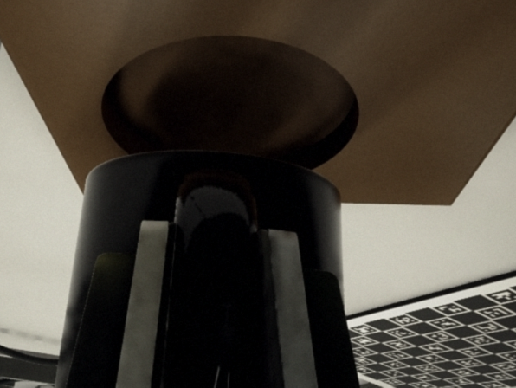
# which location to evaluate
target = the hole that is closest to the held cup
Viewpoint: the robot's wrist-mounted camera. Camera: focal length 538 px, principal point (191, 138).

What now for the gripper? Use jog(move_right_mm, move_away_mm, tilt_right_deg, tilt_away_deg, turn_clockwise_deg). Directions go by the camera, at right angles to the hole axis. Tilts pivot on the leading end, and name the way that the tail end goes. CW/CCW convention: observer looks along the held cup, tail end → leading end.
jog(4.2, -11.3, 1, -12, 0)
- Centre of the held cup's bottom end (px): (211, 191)
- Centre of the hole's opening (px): (227, 124)
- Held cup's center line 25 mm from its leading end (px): (207, 268)
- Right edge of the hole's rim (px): (355, 130)
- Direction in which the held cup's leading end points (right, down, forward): [0.07, -0.93, 0.36]
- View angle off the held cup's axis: 74°
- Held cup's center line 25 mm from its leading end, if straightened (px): (208, 264)
